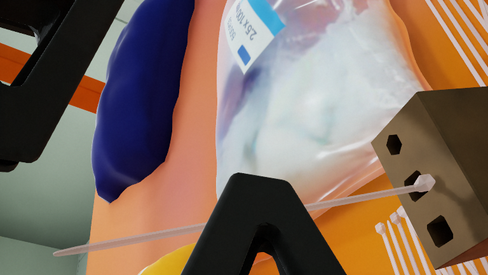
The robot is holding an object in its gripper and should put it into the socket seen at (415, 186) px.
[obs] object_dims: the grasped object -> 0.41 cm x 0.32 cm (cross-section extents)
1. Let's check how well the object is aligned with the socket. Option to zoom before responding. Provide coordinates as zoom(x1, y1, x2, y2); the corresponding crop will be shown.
zoom(318, 90, 488, 260)
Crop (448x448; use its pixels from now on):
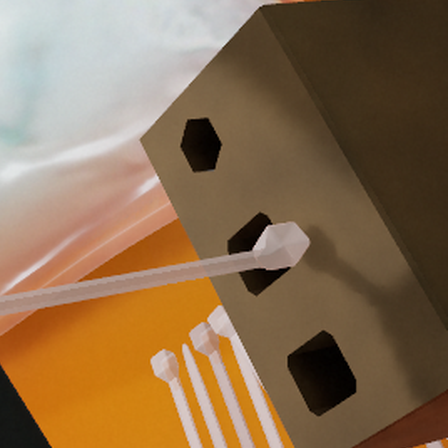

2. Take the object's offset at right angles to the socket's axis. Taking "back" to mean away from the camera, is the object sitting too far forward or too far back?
too far forward

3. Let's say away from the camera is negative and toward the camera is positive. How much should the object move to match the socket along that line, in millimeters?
-7.5 mm

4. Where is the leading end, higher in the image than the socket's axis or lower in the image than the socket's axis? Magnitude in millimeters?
higher, 0.5 mm

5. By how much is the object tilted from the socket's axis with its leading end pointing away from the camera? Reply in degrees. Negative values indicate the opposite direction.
0.5

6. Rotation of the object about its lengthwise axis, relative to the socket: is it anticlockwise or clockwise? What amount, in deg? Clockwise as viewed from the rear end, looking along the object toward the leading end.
anticlockwise, 14.4°

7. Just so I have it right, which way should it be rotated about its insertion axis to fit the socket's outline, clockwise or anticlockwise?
Clockwise
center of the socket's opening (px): (258, 254)
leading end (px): (296, 243)
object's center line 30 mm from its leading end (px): (61, 285)
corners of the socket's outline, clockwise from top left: (223, 244), (263, 208), (294, 265), (252, 299)
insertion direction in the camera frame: [0.90, -0.09, 0.42]
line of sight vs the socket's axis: 47.7°
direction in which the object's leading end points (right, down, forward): [0.90, -0.10, 0.43]
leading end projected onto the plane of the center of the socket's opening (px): (307, 241)
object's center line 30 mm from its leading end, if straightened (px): (59, 284)
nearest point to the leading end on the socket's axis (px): (247, 256)
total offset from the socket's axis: 7.5 mm
